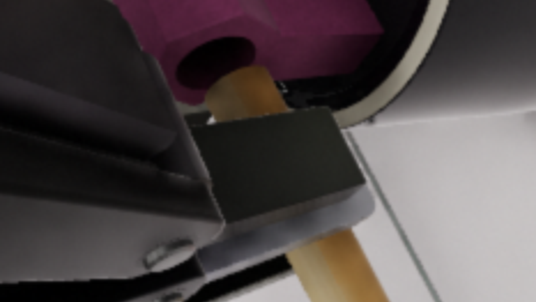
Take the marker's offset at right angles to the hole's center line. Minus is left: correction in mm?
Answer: -2 mm

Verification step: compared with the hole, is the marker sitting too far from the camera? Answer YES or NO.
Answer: YES

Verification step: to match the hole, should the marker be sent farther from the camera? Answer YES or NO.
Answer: NO

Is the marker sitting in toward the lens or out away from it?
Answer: out

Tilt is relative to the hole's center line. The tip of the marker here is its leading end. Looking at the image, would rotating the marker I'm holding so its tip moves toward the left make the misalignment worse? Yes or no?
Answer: Yes

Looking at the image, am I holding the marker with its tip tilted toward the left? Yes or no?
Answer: Yes

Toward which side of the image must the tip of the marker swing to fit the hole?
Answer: Right

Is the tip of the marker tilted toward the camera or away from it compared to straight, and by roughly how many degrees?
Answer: Toward the camera, 5°

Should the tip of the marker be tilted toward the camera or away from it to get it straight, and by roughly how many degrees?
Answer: Away from the camera, 5°
